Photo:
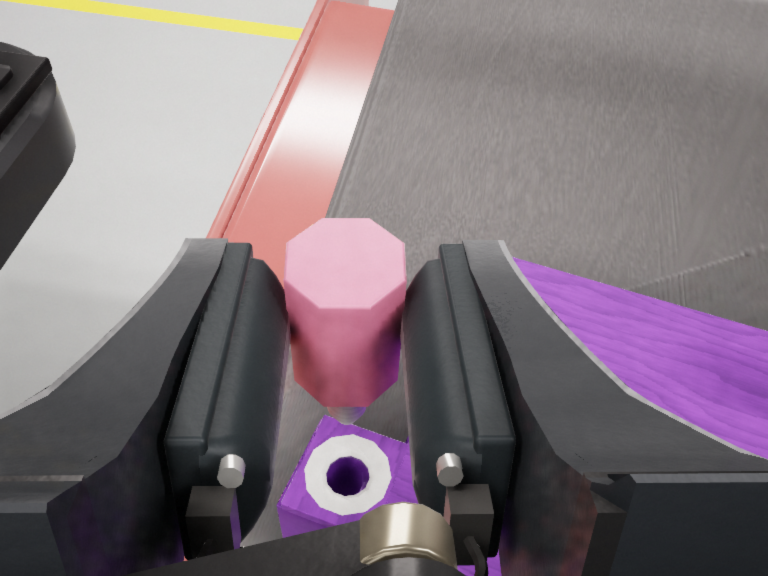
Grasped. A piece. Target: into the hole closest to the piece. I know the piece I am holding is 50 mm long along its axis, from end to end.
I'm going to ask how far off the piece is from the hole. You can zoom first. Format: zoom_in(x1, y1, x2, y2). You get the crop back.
zoom_in(230, 316, 490, 576)
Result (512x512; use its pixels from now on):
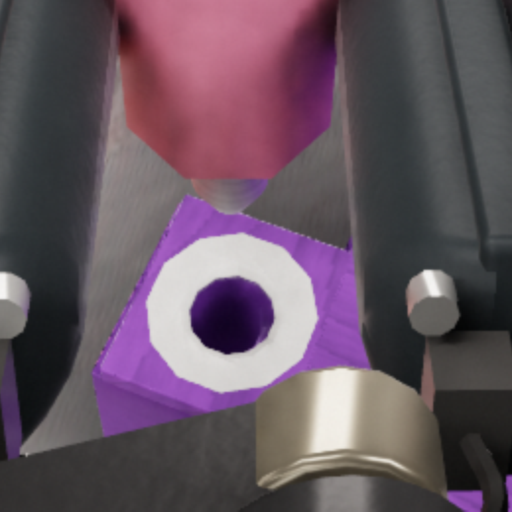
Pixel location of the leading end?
(230, 197)
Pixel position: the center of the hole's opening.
(231, 309)
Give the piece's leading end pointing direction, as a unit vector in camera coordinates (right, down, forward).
[-0.03, 0.63, 0.78]
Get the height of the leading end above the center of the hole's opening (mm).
18.4 mm
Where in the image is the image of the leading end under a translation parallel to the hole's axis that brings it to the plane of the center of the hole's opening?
(231, 278)
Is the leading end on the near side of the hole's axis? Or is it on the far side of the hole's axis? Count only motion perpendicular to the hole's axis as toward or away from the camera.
far side
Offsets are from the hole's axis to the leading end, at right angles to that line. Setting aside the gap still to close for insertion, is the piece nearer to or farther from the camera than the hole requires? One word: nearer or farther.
farther
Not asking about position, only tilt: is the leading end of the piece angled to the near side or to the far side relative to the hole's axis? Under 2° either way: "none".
none
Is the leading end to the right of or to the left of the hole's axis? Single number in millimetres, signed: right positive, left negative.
0.0
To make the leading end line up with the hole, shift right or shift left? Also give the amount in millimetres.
0.0 mm
